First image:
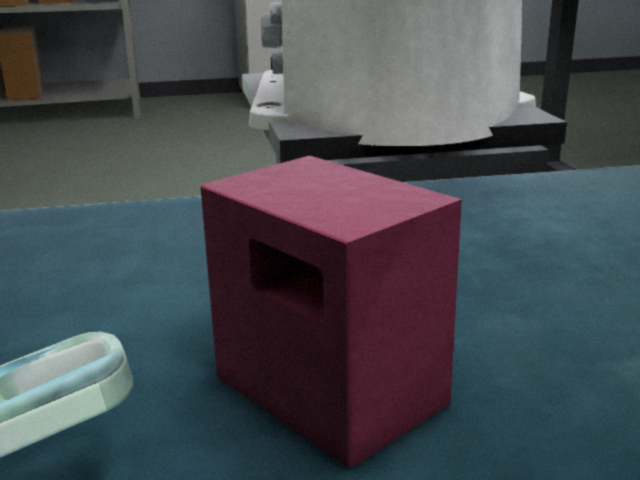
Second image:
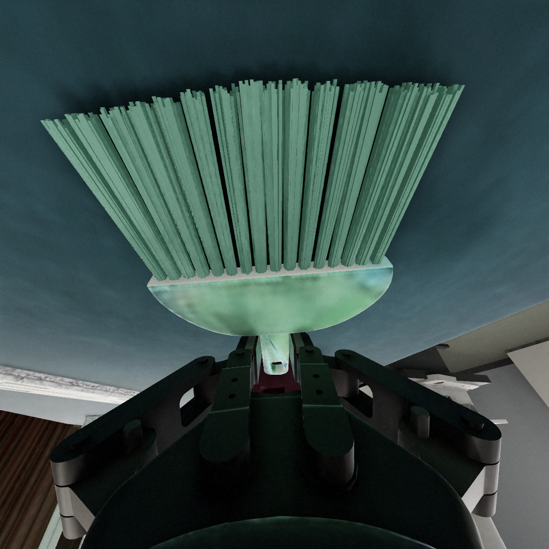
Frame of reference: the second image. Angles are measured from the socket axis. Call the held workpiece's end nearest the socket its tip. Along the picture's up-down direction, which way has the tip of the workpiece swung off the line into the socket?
Downward
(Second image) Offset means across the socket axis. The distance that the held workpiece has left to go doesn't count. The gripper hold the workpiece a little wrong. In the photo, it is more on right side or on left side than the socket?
Right side
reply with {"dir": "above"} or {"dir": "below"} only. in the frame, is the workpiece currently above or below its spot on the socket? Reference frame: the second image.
{"dir": "above"}
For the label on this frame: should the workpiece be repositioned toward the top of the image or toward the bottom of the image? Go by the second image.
Bottom
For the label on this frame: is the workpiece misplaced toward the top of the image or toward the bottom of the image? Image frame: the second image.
Top
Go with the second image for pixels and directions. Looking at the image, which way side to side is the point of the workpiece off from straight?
Left
